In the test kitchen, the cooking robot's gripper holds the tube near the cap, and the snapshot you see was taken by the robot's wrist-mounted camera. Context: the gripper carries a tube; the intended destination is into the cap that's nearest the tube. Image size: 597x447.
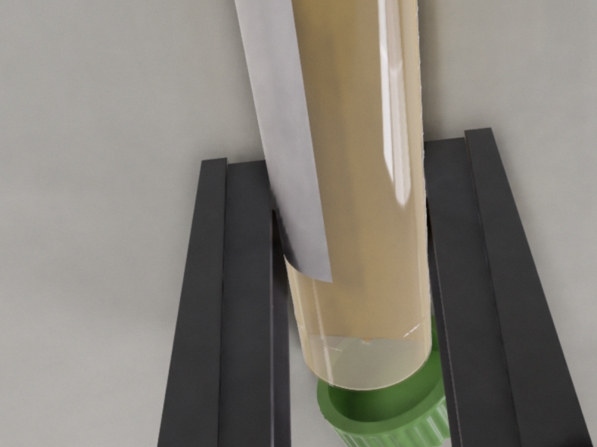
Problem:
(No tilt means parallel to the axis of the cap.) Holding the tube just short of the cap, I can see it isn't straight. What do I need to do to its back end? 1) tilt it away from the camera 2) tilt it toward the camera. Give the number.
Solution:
1
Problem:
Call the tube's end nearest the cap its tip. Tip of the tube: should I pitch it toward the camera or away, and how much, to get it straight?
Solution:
Toward, 7°
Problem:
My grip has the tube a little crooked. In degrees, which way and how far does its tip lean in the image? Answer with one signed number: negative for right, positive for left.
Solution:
18°
